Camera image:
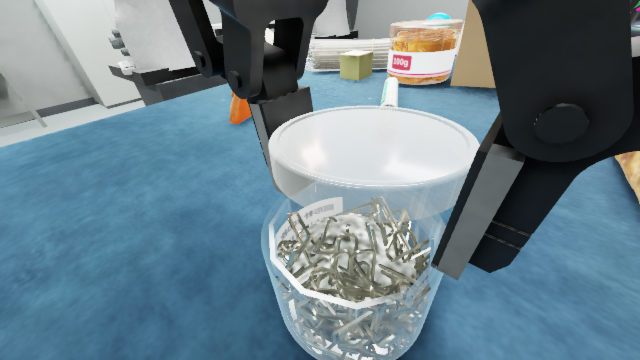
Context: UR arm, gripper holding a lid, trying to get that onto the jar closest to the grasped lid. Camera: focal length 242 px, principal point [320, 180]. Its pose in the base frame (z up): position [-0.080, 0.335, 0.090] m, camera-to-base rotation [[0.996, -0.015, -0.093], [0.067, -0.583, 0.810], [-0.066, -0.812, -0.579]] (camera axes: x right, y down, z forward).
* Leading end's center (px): [365, 159]
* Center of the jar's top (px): [350, 224]
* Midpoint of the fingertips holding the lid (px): [362, 206]
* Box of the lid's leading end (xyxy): [273, 127, 471, 223]
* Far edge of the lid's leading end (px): [365, 127]
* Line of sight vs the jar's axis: 44°
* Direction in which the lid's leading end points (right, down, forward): [0.04, 0.84, 0.53]
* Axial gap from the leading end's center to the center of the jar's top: 14.9 mm
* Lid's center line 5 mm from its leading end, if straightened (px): [366, 145]
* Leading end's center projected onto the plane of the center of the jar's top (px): [363, 197]
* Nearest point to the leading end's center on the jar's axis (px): [351, 184]
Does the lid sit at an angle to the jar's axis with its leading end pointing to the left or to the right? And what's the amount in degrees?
1° left
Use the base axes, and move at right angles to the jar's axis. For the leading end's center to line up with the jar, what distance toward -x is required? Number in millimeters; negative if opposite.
4.9
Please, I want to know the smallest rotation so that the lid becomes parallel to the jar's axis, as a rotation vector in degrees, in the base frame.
[3, -1, 0]
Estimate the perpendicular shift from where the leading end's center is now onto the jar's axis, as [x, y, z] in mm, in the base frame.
[-4.9, -12.8, 0.0]
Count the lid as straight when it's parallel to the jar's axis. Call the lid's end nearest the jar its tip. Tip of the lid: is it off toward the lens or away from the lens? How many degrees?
Toward the lens, 3°
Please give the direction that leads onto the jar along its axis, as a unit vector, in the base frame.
[0.00, 0.00, -1.00]
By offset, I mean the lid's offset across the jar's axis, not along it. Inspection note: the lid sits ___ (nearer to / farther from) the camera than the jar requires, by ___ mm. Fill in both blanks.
Farther from, 13.2 mm
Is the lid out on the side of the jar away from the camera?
Yes
